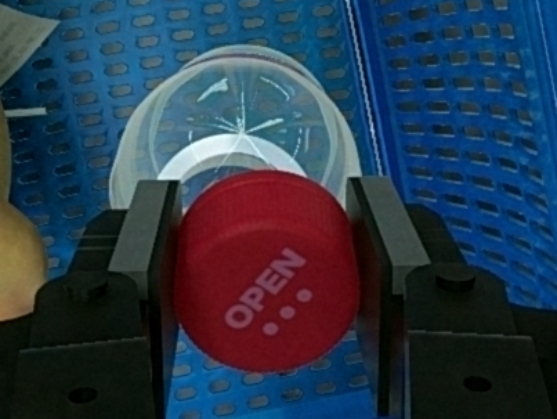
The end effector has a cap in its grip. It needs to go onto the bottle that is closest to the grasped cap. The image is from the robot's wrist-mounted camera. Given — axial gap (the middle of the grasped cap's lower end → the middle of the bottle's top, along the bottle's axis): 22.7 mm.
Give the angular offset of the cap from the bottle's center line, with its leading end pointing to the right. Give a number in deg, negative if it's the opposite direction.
-0.9
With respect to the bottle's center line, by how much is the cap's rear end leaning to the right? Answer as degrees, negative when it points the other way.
+0.9
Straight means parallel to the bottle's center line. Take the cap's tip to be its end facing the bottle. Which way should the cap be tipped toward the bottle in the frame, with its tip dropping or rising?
dropping
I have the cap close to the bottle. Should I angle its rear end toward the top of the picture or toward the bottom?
Top
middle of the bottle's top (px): [232, 219]
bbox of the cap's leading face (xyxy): [176, 168, 353, 319]
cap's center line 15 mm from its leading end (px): [267, 302]
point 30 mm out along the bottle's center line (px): [227, 259]
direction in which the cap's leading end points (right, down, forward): [-0.05, -0.39, 0.92]
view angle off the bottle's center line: 11.8 degrees
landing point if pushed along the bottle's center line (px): [264, 218]
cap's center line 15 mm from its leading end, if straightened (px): [265, 270]
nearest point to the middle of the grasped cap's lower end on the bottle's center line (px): [228, 248]
